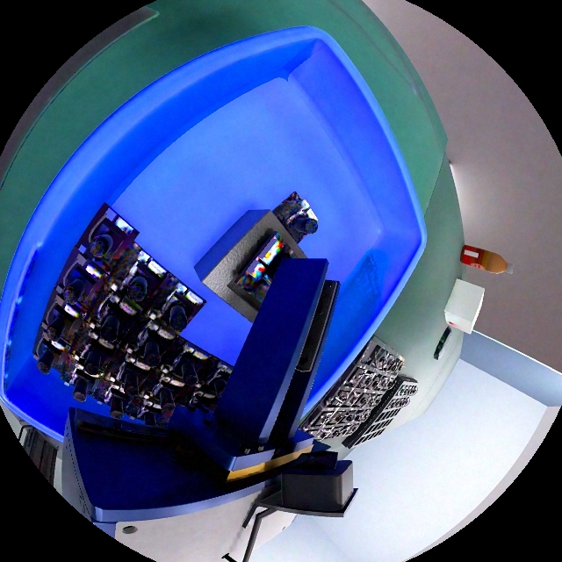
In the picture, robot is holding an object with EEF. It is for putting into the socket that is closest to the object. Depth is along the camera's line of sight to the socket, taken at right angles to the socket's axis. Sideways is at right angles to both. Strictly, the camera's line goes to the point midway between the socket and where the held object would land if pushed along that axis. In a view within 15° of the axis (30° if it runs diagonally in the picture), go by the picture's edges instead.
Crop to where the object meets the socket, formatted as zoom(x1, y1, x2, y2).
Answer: zoom(170, 150, 380, 360)
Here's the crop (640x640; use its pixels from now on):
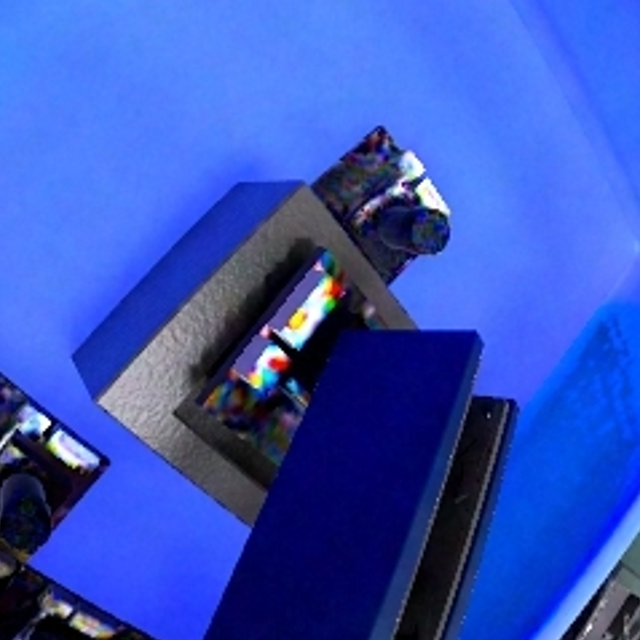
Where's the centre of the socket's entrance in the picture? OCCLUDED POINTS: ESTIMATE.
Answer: (298, 399)
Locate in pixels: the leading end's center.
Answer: (309, 374)
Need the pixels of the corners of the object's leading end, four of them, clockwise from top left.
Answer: (318, 245), (402, 352), (303, 484), (193, 401)
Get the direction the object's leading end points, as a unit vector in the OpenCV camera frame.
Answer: [-0.63, -0.36, 0.69]
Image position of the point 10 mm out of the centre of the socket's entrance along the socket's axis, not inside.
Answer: (320, 413)
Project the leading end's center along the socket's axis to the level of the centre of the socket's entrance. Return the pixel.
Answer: (298, 367)
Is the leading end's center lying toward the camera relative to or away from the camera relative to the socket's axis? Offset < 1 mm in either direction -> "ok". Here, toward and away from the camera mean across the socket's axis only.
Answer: Toward
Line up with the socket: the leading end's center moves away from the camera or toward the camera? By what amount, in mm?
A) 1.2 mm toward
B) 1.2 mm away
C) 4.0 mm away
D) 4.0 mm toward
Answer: C
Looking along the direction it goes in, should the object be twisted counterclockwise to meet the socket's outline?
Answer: No.
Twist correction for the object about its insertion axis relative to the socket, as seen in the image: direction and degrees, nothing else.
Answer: clockwise 3.5°
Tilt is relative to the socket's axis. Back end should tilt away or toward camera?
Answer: toward
